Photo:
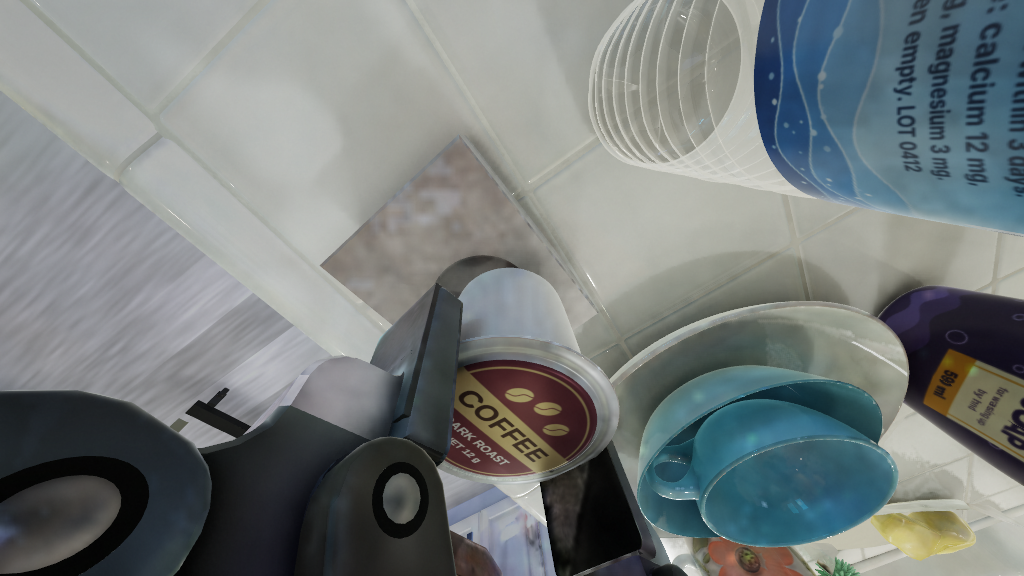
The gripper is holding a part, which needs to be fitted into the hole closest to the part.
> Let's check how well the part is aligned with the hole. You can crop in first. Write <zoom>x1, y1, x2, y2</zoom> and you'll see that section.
<zoom>360, 210, 650, 500</zoom>
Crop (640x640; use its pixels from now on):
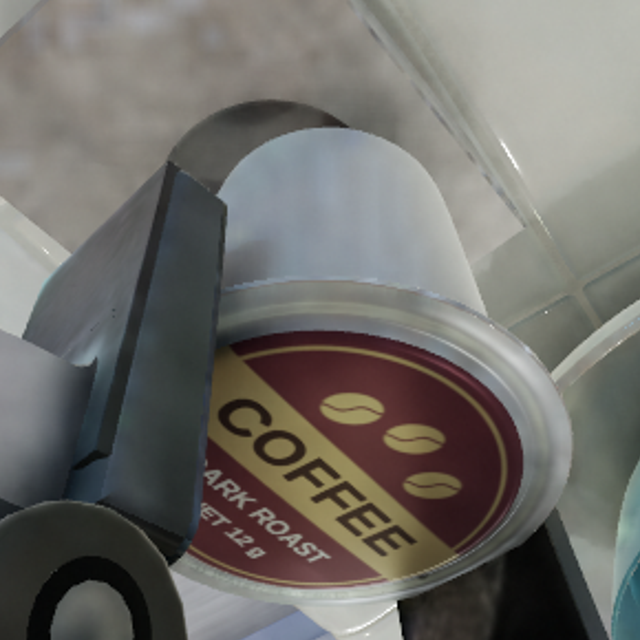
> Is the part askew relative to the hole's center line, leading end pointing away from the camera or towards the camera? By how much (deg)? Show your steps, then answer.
If it were straight, the part would be seen about 31° from end-on
It's seen about 34° from end-on
Its tail end leans 34 - 31 = 3° away from the camera, so its leading end points towards the camera
Final answer: Towards, 3°
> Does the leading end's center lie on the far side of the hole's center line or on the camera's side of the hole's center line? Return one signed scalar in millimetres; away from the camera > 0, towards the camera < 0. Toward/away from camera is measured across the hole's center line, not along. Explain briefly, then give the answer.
Leading end at (329, 227), hole at (272, 207)
Gap along the axis ≈ 14.1 mm
Pushed straight in, it lands at (323, 187)
Its miss has a component of 16.3 px towards the camera
Scale that way ≈ 4.84 px/mm
Offset = 16.3 / 4.84 = 3.4 mm
Final answer: -3.4
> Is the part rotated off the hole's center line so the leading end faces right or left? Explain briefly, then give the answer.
Leading end at (329, 227)
30 mm back along its center line: (326, 364)
If it were straight, that would be at (348, 352)
The difference has a component of 21.7 px left
At about 8.13 px/mm, that's 21.7 / 8.13 = 2.7 mm
Its tail end leans asin(2.7 / 30) = 5° that way, so its leading end points right
Final answer: Right
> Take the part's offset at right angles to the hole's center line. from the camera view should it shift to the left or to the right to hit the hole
to the left
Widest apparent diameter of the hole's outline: 228 px
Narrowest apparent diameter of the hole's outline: 198 px
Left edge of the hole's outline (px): (157, 215)
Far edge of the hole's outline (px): (280, 298)
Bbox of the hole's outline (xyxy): [156, 100, 384, 299]
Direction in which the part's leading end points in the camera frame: [0.00, -0.49, 0.87]
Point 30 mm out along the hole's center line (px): (272, 309)
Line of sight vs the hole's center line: 29°
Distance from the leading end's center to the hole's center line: 10.2 mm
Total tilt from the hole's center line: 6°
